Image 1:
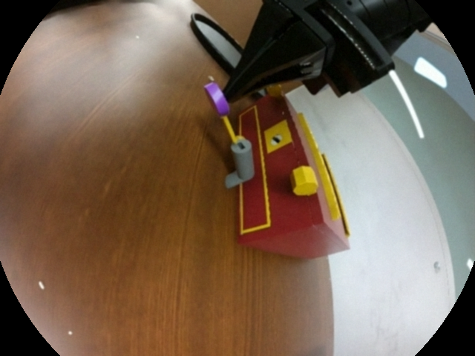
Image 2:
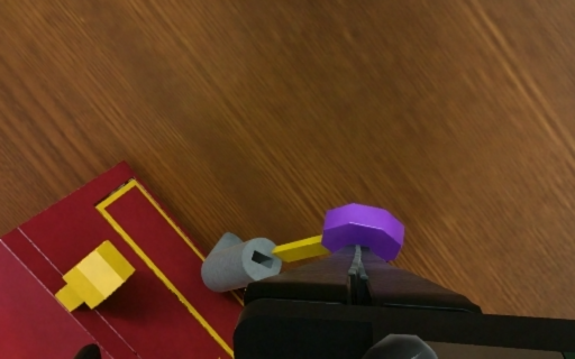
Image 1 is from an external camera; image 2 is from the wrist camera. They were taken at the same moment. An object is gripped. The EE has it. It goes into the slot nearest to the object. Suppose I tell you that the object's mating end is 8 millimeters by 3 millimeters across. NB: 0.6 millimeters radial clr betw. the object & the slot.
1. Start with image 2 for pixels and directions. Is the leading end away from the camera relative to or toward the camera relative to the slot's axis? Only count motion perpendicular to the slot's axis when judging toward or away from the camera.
away
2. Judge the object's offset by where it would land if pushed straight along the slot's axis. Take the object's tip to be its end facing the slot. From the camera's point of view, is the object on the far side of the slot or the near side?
The far side
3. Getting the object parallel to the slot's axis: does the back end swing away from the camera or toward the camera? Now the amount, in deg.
14° toward
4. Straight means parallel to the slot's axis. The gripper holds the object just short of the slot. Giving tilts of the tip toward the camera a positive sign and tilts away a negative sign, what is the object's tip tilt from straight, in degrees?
+14°
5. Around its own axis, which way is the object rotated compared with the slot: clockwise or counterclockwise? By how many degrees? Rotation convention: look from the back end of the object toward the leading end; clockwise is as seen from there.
2° clockwise
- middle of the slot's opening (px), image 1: [241, 145]
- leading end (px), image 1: [235, 142]
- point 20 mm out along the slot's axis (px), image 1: [237, 126]
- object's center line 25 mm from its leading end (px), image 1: [224, 117]
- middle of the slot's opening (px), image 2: [262, 259]
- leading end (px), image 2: [276, 255]
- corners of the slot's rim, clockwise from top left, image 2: [254, 249], [273, 259], [271, 269], [251, 260]
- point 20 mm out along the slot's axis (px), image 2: [290, 251]
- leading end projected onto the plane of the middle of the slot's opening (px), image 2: [274, 256]
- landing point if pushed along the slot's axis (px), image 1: [235, 144]
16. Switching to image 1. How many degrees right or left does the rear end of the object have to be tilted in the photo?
10° right.
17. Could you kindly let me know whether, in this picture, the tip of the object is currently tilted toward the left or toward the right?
The tip is tilted toward the right.
